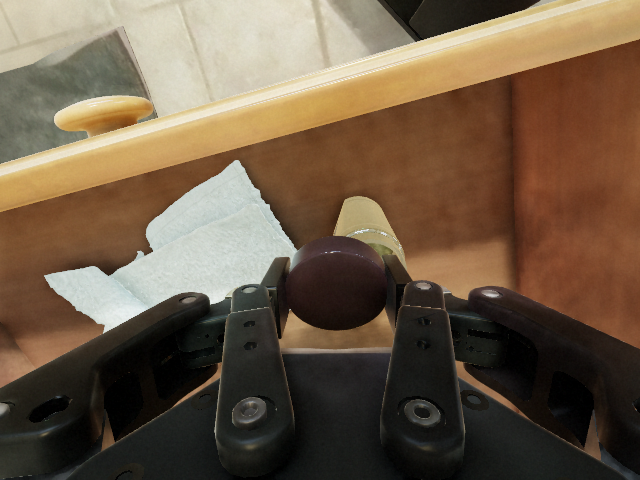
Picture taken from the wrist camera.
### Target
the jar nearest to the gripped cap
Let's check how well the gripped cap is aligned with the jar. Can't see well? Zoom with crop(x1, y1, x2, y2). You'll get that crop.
crop(180, 160, 410, 390)
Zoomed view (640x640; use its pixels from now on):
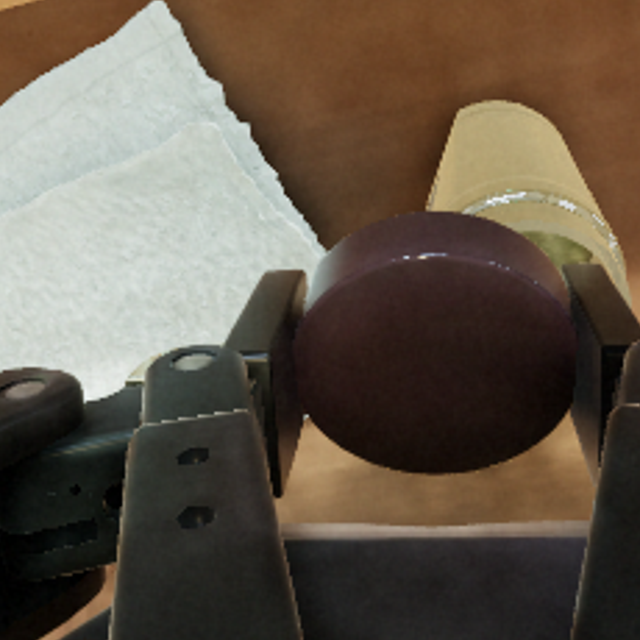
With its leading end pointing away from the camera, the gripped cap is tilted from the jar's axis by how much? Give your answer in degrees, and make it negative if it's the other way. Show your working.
Leading end at [434, 325]
10 mm back along its center line: [435, 367]
If it were straight, that would be at [434, 357]
The difference has a component of 11.1 px further from the camera
At about 5.79 px/mm, that's 11.1 / 5.79 = 1.9 mm
Its tail end leans asin(1.9 / 10) = 11° that way, so its leading end points nearer to the camera
Final answer: -11
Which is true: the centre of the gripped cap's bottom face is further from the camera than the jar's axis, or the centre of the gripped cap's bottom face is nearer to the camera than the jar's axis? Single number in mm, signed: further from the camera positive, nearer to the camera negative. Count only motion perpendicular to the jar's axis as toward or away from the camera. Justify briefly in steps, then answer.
Leading end at [434, 325], jar at [527, 316]
Gap along the axis ≈ 20.5 mm
Pushed straight on, it lands at [434, 273]
Its miss has a component of 52.8 px nearer to the camera
Scale that way ≈ 4.86 px/mm
Offset = 52.8 / 4.86 = 10.9 mm
Final answer: -10.9
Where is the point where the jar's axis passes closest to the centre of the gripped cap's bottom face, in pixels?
[540, 374]
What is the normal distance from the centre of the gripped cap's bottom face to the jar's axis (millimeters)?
19.5
